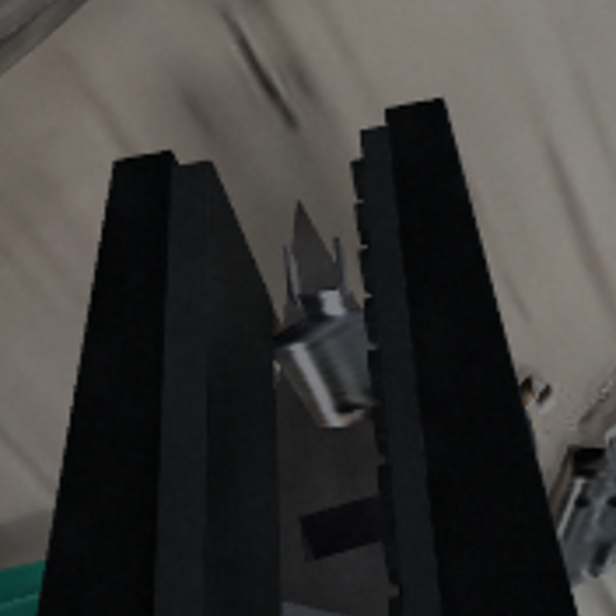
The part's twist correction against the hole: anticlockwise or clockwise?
The twist correction is anticlockwise.
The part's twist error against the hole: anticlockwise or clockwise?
The twist error is clockwise.
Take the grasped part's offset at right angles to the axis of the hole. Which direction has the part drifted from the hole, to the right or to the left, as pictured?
It has drifted to the right.
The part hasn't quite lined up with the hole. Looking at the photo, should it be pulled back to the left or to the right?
It should be pulled back to the left.
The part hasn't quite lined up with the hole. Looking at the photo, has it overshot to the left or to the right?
It has overshot to the right.
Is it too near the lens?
No
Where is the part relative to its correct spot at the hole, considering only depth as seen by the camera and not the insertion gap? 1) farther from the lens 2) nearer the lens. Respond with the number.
1
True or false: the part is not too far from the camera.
False
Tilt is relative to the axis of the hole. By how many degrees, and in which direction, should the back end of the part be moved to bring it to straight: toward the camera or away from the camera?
20°, away from the camera
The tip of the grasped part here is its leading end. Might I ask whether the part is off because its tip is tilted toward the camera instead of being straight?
No
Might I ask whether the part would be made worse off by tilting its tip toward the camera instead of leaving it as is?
No
